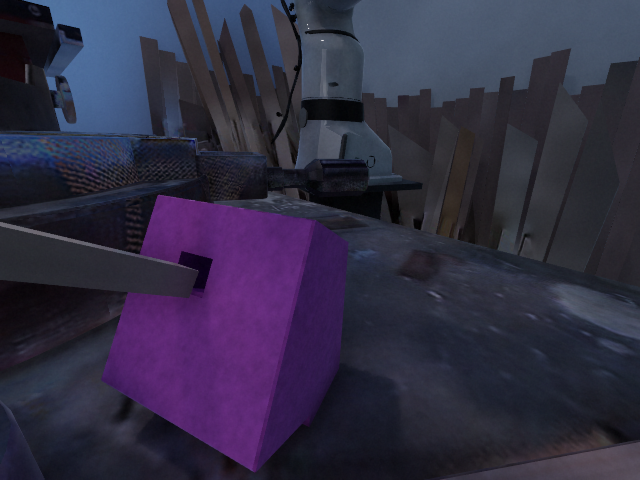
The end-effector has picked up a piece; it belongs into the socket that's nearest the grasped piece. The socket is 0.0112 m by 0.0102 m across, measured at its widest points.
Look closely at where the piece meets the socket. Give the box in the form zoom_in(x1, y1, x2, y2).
zoom_in(50, 150, 290, 390)
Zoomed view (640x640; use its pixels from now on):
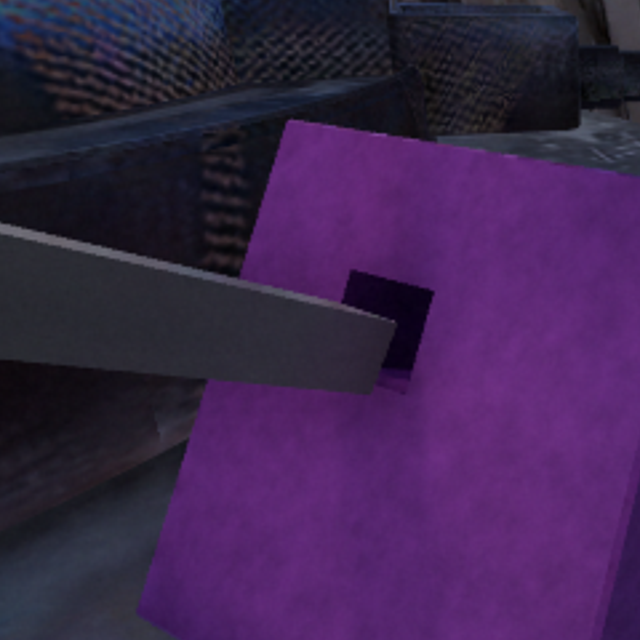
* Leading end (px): (354, 347)
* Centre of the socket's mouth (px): (377, 329)
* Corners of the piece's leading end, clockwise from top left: (338, 302), (398, 322), (370, 395), (311, 371)
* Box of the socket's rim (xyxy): [322, 269, 434, 395]
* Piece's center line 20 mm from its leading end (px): (135, 310)
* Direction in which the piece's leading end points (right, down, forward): [0.33, 0.26, 0.91]
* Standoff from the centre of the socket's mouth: 0.0024 m
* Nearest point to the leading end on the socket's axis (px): (357, 328)
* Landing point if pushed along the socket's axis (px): (374, 348)
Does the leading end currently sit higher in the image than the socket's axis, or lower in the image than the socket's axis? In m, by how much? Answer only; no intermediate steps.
Lower, 0.0019 m
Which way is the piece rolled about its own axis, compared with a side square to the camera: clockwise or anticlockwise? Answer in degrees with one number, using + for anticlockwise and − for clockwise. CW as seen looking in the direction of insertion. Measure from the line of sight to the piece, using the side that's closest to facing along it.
-7.7
